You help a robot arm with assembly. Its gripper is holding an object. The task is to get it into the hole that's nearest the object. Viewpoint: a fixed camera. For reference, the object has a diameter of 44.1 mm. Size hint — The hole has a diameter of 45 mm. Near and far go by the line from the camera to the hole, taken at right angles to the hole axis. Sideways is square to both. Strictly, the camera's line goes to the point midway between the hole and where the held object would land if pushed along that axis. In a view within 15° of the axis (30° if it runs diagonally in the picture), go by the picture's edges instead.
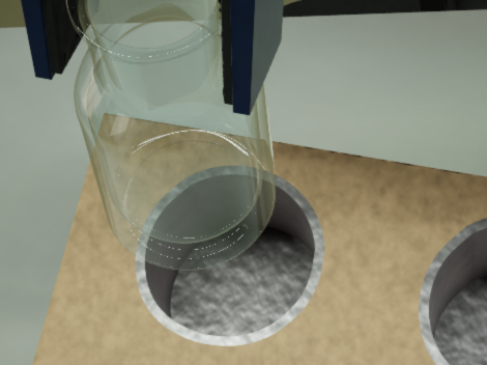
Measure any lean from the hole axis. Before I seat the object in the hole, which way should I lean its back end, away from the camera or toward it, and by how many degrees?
Toward the camera, by 6 degrees.

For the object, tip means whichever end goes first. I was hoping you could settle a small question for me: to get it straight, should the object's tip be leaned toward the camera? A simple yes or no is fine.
No

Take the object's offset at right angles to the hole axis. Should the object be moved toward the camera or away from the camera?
toward the camera

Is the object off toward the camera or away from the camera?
away from the camera

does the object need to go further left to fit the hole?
no

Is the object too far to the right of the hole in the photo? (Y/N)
N

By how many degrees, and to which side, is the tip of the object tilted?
6° to the left

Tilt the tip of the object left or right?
Right

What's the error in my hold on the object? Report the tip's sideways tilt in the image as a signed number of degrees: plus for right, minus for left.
-6°
